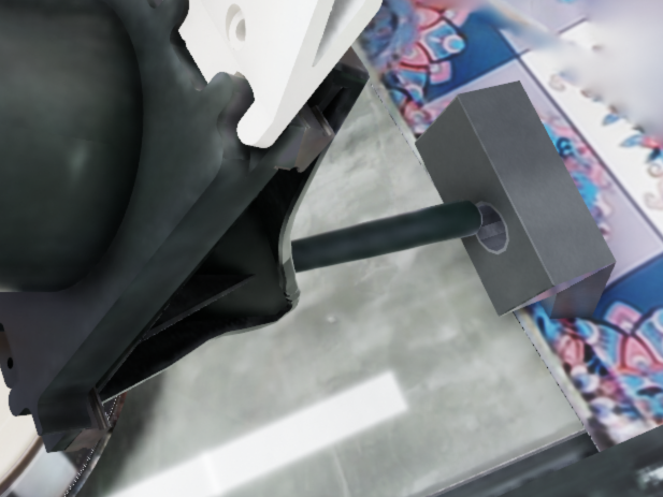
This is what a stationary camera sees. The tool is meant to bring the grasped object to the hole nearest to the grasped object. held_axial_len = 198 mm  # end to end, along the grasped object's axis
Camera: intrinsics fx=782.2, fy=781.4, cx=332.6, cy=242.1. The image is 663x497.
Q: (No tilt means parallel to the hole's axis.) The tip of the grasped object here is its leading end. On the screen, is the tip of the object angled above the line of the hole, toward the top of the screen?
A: No

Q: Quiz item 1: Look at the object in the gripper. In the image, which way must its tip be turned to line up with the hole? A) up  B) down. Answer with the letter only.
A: A

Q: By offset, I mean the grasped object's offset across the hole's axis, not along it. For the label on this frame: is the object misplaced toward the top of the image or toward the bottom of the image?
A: Top

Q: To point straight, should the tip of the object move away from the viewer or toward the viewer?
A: toward

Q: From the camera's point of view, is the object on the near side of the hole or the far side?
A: The far side.

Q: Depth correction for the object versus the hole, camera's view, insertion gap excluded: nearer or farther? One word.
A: nearer

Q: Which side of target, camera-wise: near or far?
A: Far.
